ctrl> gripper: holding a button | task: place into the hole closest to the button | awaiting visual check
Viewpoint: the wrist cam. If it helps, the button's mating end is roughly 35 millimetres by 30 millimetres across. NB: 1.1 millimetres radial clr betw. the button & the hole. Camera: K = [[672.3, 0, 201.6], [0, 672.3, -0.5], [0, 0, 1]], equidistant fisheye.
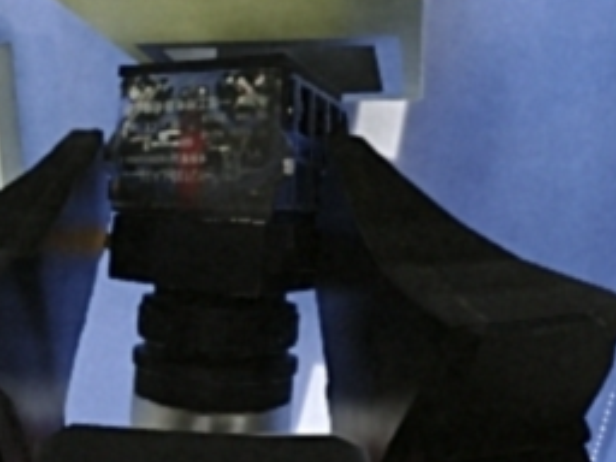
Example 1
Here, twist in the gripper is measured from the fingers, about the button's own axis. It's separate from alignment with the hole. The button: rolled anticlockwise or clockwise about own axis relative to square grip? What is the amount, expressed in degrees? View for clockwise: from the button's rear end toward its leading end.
Anticlockwise, 28 degrees
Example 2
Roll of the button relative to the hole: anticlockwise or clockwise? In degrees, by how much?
Anticlockwise, 12 degrees
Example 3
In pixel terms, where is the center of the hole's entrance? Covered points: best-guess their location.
(282, 73)
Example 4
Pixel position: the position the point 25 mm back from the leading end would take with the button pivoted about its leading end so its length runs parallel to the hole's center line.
(225, 210)
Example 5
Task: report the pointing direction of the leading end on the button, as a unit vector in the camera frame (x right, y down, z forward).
[0.07, -0.94, 0.35]
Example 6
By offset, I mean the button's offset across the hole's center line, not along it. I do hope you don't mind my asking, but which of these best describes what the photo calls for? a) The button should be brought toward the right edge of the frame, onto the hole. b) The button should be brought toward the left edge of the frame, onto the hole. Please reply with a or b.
a
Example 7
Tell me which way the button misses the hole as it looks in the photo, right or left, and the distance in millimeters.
Left, 9 millimeters
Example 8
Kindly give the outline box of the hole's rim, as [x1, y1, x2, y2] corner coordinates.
[161, 44, 383, 94]
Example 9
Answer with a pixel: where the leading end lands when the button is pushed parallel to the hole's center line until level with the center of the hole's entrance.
(235, 70)
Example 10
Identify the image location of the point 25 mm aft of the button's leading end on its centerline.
(226, 211)
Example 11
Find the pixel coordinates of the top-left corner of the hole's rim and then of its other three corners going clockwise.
(161, 49), (374, 44), (383, 93), (213, 94)
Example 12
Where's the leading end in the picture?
(234, 79)
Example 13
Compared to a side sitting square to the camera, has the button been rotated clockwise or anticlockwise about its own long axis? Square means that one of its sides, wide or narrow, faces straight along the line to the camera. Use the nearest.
Anticlockwise
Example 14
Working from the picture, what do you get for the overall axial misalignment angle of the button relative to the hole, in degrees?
1 degree
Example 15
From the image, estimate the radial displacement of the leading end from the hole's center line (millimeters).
9 mm
